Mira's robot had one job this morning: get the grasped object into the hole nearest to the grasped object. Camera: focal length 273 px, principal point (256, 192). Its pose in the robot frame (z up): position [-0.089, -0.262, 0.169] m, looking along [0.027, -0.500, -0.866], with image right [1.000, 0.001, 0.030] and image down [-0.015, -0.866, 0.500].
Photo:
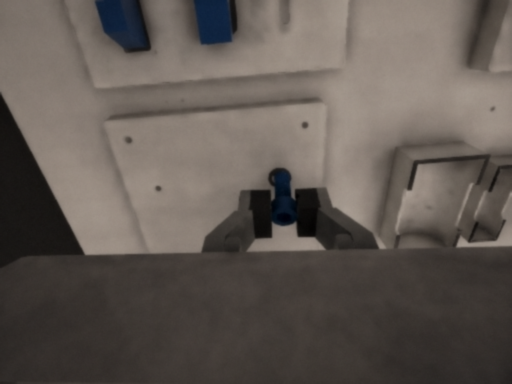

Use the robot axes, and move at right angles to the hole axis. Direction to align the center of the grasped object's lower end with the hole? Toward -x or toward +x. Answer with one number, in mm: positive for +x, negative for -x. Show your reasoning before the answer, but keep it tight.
Move to the right ≈ -1.3 mm, along [0.97, 0.25, 0.00]
Move away from the viewer ≈ 3.5 mm, along [0.25, -0.97, 0.00]
x: -1.3 × 0.97 + 3.5 × 0.25 = -0.4 mm
Answer: -0.4
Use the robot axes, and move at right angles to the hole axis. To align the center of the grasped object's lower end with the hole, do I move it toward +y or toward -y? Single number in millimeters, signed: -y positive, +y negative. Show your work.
Move to the right ≈ -1.3 mm, along [0.97, 0.25, 0.00]
Move away from the viewer ≈ 3.5 mm, along [0.25, -0.97, 0.00]
y: -1.3 × 0.25 + 3.5 × -0.97 = -3.7 mm
Answer: 3.7
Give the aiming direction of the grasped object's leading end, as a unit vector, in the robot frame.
[0.06, 0.25, -0.97]
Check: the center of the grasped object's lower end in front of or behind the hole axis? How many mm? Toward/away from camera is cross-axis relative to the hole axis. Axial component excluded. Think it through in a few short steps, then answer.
Leading end at (281, 176), hole at (279, 178)
Gap along the axis ≈ 5.5 mm
Pushed straight in, it lands at (280, 172)
Its miss has a component of 5.6 px toward the viewer
Scale that way ≈ 1.6 px/mm
Offset = 5.6 / 1.6 = 3.5 mm
Answer: 3.5 mm in front
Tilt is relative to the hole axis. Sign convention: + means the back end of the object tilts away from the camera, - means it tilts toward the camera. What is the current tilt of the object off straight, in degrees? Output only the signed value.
+13
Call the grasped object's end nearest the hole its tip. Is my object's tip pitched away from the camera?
No.
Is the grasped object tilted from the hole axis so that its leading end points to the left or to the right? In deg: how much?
7° right
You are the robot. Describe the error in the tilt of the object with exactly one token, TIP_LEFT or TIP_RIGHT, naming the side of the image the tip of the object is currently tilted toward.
TIP_RIGHT
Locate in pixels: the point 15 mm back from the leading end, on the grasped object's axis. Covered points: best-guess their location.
(282, 196)
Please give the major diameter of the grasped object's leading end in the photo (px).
15
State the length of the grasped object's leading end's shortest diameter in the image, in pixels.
11
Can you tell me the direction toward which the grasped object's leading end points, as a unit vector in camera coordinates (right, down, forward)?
[0.03, -0.70, 0.71]
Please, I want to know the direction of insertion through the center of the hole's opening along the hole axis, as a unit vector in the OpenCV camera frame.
[-0.03, -0.50, 0.87]
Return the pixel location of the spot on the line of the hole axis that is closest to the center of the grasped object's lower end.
(280, 182)
